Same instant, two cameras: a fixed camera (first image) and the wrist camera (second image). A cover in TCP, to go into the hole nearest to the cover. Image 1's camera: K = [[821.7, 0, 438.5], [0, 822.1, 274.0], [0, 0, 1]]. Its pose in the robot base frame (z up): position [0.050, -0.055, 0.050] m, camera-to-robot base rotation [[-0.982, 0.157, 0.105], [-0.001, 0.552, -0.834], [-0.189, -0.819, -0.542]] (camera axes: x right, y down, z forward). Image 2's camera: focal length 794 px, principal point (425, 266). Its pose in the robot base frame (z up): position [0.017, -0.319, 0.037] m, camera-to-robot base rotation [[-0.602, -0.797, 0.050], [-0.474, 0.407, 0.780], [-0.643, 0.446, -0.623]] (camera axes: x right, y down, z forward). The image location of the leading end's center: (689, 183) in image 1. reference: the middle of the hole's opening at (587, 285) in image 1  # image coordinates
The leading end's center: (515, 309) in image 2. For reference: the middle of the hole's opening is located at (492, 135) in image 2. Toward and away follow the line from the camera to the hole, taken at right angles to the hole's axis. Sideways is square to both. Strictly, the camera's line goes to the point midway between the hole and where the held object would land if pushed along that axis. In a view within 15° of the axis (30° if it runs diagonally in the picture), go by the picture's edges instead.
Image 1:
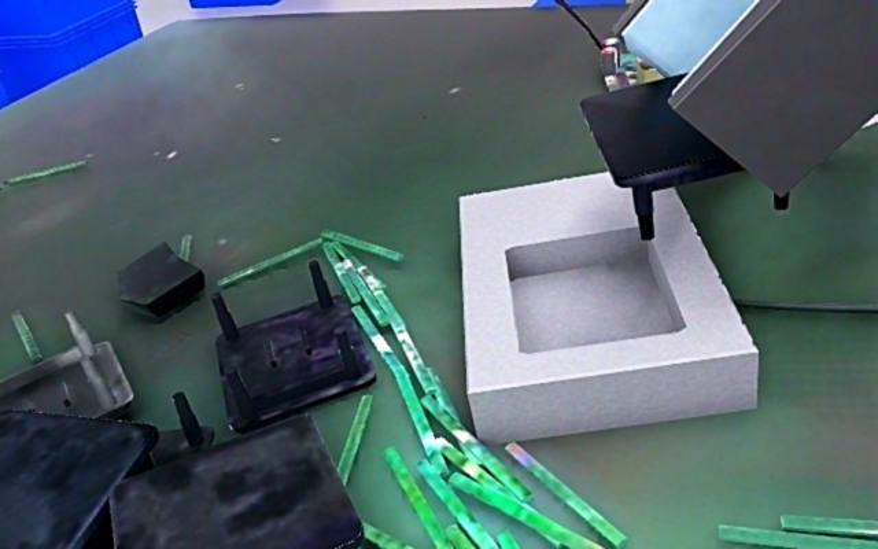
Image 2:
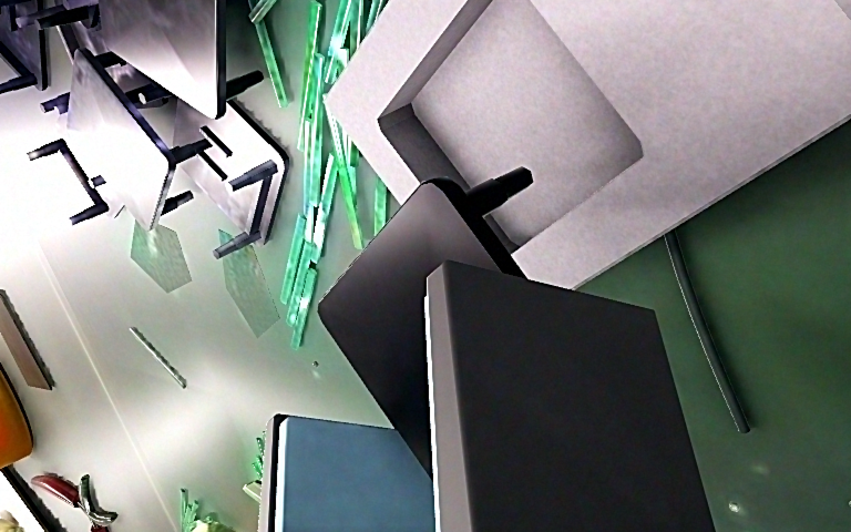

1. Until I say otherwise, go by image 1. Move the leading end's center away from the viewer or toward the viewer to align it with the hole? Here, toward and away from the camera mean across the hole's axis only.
toward

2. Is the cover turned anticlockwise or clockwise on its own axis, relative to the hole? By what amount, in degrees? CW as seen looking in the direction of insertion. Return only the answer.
anticlockwise, 2°

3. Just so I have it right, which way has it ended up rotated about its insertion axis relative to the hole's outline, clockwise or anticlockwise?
Anticlockwise

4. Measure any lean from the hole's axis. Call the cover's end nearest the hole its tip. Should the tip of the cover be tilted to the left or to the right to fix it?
The tip should be tilted to the left.

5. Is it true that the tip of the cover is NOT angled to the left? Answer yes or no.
yes

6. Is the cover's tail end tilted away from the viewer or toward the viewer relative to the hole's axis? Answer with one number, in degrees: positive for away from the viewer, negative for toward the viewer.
-1

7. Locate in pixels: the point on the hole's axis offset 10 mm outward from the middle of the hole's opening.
(583, 251)

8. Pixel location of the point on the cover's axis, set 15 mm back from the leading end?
(684, 124)

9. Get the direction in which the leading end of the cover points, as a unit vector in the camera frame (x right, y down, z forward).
[0.25, 0.81, 0.54]

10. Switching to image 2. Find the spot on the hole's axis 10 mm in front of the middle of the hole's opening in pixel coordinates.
(458, 155)

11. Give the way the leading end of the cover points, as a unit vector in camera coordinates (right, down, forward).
[0.68, -0.40, 0.62]

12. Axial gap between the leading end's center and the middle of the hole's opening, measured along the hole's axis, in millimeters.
23 mm

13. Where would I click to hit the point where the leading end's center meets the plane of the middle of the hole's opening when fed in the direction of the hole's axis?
(589, 247)

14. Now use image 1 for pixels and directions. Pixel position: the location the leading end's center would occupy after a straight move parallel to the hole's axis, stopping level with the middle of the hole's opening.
(692, 264)
